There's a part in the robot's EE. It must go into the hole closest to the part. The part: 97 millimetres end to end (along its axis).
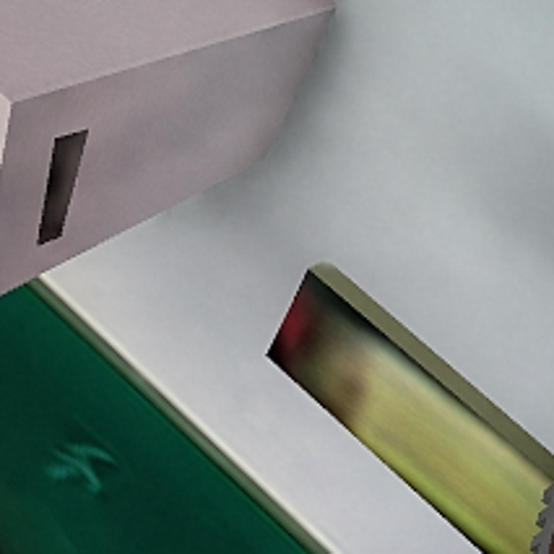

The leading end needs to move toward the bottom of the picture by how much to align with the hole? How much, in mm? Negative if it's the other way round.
8.4

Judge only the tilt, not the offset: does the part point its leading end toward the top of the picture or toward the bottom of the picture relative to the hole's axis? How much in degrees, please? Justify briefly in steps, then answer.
Leading end at [290, 308]
30 mm back along its center line: [456, 454]
If it were straight, that would be at [459, 451]
The difference has a component of 4.9 px toward the bottom of the picture
At about 7.5 px/mm, that's 4.9 / 7.5 = 0.7 mm
Its rear end leans asin(0.7 / 30) = 1° that way, so its leading end points toward the top of the picture
Answer: 1° up

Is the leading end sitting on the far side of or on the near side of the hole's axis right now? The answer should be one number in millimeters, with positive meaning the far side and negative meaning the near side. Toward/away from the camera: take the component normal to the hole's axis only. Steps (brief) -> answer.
Leading end at [290, 308], hole at [58, 191]
Gap along the axis ≈ 34.6 mm
Pushed straight in, it lands at [103, 150]
Its miss has a component of 8.3 px to the far side
Scale that way ≈ 3.59 px/mm
Offset = 8.3 / 3.59 = 2.3 mm
Answer: 2.3

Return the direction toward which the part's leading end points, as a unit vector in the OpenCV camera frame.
[-0.74, -0.66, 0.10]

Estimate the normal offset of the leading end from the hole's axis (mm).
8.7
